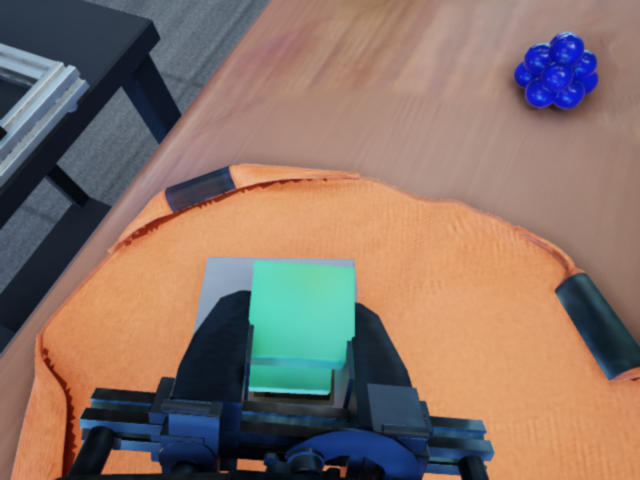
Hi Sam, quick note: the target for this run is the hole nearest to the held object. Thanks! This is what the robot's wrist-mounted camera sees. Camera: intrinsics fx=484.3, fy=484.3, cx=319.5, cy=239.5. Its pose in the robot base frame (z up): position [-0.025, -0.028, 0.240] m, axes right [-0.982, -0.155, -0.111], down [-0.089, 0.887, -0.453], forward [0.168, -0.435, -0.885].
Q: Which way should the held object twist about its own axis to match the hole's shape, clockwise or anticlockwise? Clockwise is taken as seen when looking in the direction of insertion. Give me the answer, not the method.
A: Clockwise
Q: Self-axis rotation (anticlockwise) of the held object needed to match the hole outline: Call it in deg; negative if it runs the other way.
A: -2
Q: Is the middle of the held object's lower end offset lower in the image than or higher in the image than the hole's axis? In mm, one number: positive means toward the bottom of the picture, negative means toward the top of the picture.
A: -0.2
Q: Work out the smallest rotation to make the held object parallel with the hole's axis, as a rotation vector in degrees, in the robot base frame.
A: [-1, 13, 0]
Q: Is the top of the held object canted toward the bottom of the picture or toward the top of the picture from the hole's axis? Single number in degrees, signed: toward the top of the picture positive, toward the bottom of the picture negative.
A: -1
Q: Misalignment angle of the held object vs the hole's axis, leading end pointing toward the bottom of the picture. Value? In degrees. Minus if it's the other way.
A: -1
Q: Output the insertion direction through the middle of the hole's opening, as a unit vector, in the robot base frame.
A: [0.00, 0.00, -1.00]
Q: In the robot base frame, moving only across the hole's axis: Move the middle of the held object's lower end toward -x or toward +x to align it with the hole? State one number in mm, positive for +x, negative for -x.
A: -0.1
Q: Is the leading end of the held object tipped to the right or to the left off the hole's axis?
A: Left
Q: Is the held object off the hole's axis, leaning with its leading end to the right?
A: No
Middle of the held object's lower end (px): (290, 355)
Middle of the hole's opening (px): (294, 361)
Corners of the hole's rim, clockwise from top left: (262, 325), (333, 327), (329, 400), (253, 396)
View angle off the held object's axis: 13 degrees
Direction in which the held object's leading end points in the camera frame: [-0.11, 0.43, 0.89]
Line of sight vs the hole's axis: 16 degrees
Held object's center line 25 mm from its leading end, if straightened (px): (279, 338)
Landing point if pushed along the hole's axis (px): (294, 360)
